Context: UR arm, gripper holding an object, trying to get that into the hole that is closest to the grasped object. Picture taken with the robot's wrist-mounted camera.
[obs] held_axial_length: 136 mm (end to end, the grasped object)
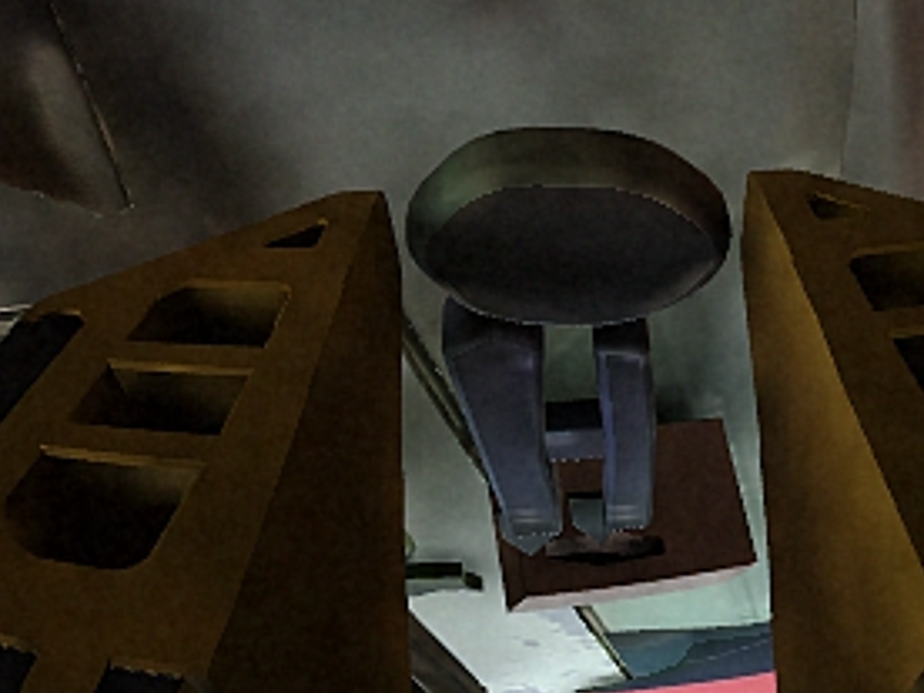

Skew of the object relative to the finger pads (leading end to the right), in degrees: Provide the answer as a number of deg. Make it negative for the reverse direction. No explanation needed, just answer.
1
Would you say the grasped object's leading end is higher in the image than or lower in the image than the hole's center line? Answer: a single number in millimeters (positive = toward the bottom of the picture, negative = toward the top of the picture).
5.9
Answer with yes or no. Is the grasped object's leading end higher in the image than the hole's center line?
No
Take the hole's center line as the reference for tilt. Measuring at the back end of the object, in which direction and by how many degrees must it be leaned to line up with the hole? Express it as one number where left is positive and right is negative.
-15°
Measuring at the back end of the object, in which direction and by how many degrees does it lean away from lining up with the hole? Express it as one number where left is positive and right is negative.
+15°
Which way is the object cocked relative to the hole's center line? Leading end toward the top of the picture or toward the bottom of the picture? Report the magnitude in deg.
Down, 1 degree
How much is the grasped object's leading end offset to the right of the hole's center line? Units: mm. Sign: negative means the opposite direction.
-14.7
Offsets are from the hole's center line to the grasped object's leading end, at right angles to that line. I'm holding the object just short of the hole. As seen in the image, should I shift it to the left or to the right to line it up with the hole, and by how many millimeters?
To the right, 14.7 mm
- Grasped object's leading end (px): [566, 547]
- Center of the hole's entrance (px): [606, 549]
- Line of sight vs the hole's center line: 20 degrees
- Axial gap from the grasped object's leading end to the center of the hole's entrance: 23.7 mm
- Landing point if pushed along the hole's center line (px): [541, 570]
